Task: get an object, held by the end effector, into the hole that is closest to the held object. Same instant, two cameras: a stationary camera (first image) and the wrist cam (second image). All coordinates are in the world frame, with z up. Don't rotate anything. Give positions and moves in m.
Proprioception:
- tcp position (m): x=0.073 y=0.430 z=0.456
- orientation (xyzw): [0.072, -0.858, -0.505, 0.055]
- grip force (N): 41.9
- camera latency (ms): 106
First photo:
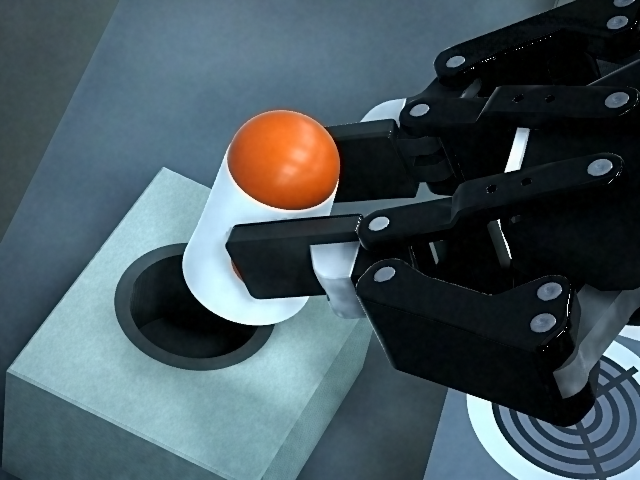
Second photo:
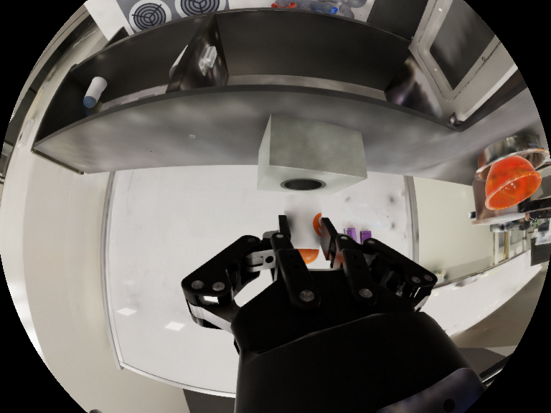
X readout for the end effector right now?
0.073 m
